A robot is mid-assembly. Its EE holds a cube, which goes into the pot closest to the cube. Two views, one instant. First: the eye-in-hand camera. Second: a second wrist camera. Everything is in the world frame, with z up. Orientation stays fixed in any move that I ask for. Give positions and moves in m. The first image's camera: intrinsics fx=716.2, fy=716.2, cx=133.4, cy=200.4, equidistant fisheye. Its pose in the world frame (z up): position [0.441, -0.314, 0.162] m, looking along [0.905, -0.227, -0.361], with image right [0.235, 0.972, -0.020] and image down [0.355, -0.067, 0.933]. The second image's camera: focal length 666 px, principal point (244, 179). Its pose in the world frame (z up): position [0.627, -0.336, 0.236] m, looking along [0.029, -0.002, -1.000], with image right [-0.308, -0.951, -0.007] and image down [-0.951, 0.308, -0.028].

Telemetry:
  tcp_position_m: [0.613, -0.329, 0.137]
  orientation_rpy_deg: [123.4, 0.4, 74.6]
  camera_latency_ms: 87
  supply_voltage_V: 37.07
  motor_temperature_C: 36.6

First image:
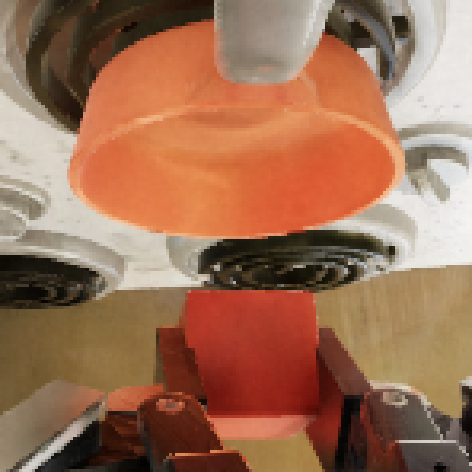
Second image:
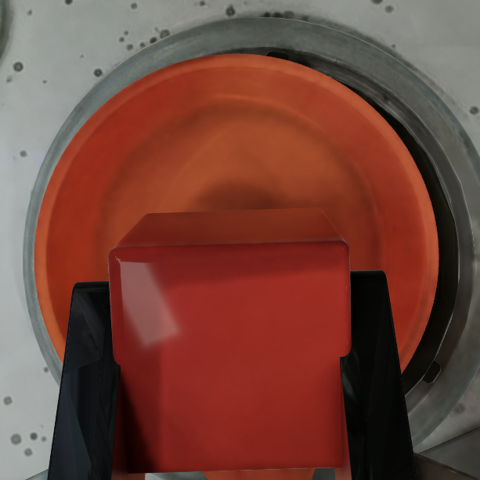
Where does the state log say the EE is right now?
[0.613, -0.329, 0.137]
